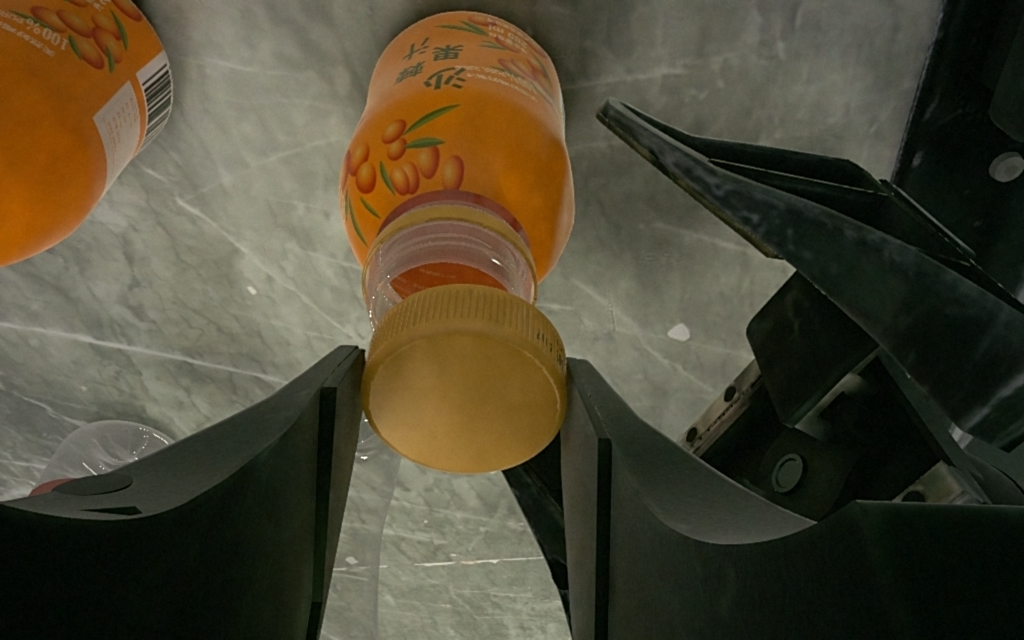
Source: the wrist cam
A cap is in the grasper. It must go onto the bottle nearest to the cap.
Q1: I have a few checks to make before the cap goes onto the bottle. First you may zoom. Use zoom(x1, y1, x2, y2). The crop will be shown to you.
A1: zoom(260, 120, 650, 510)
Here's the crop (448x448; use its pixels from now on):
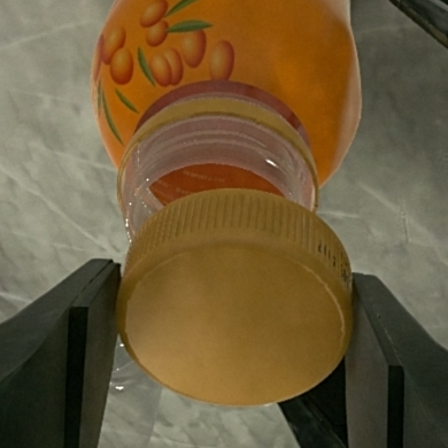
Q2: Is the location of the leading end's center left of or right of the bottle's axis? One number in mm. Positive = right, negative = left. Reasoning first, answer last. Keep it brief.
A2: Leading end at (238, 280), bottle at (215, 230)
Gap along the axis ≈ 13.7 mm
Pushed straight on, it lands at (241, 231)
Its miss has a component of 26.0 px right
Scale that way ≈ 5.24 px/mm
Offset = 26.0 / 5.24 = 5.0 mm
=> 5.0
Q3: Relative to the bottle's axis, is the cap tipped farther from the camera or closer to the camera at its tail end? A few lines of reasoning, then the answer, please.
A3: Leading end at (238, 280)
10 mm back along its center line: (234, 319)
If it were straight, that would be at (236, 321)
The difference has a component of 1.7 px closer to the camera
At about 4.11 px/mm, that's 1.7 / 4.11 = 0.4 mm
Its tail end leans asin(0.4 / 10) = 2° that way, so its leading end points farther from the camera
=> Closer
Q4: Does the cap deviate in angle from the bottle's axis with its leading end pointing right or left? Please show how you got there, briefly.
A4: Leading end at (238, 280)
10 mm back along its center line: (234, 319)
If it were straight, that would be at (236, 321)
The difference has a component of 1.9 px left
At about 5.92 px/mm, that's 1.9 / 5.92 = 0.3 mm
Its tail end leans asin(0.3 / 10) = 2° that way, so its leading end points right
=> Right
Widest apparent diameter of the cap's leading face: 227 px
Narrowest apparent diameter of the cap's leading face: 171 px
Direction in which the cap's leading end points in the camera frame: [0.02, -0.61, 0.79]
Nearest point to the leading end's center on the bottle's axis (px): (210, 280)
